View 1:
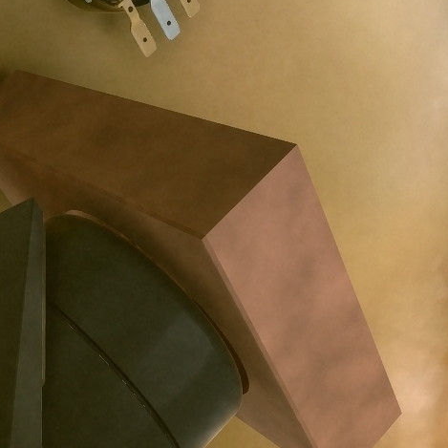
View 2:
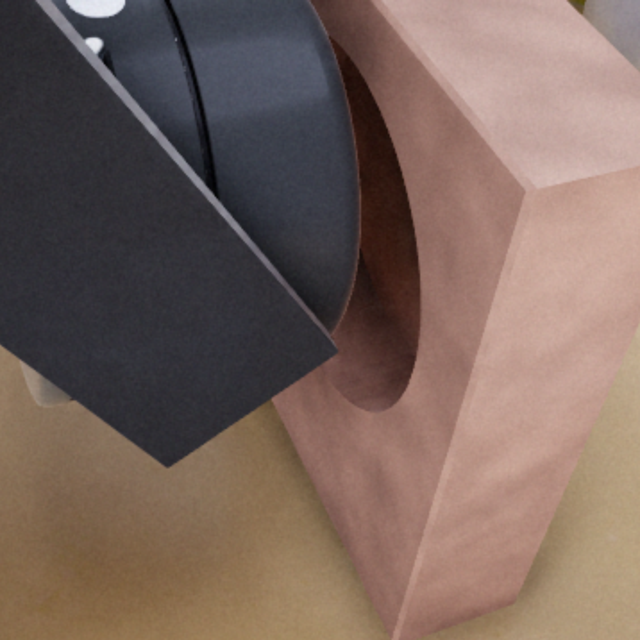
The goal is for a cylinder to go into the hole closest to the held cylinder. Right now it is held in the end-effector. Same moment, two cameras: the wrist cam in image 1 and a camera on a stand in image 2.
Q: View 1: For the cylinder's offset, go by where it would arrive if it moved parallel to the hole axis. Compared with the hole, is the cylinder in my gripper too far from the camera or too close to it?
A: It's too close to the camera.
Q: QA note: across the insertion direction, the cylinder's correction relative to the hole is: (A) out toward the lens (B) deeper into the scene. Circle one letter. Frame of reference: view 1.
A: B
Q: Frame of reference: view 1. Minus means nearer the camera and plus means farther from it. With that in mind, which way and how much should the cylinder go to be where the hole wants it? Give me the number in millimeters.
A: +10.2 mm
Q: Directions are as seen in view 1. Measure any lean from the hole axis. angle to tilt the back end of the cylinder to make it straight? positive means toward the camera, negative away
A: -3.2°
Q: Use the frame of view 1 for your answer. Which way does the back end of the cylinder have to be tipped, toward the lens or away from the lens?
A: Away from the lens
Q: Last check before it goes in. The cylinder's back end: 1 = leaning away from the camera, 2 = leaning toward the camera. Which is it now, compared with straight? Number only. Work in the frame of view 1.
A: 2
